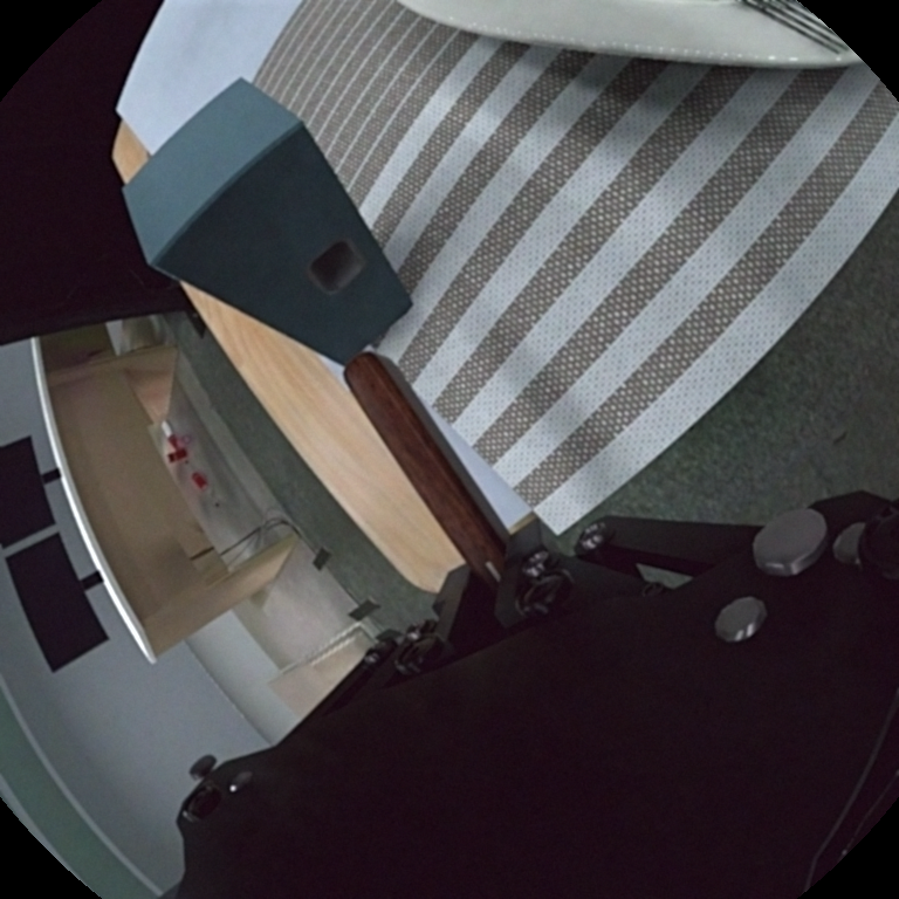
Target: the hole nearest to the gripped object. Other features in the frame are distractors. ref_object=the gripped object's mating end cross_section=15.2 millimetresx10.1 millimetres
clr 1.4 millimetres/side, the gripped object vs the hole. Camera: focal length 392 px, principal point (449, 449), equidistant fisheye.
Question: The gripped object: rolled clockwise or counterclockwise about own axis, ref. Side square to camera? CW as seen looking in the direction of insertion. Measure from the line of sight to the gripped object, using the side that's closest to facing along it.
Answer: counterclockwise
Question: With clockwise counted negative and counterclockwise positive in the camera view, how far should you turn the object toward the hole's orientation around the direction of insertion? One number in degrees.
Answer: -8.7°
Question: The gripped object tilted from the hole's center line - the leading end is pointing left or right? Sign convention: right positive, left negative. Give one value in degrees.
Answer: 4.3
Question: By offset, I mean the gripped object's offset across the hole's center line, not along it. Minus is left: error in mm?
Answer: -9.6 mm
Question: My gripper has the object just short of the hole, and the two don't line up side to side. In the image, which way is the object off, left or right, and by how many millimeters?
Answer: Left, 9.6 mm
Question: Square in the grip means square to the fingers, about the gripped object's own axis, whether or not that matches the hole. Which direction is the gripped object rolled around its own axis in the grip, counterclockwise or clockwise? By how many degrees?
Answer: counterclockwise, 0.6°
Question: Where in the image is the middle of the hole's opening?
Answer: (337, 267)
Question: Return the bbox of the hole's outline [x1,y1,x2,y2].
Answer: [309, 241, 363, 291]
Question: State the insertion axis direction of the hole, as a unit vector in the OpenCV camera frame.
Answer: [-0.62, -0.78, 0.08]
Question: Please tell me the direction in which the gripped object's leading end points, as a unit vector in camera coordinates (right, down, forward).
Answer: [-0.56, -0.82, 0.08]
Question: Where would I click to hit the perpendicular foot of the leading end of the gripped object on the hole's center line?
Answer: (394, 336)
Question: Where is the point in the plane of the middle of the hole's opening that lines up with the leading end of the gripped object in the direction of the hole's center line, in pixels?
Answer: (307, 289)
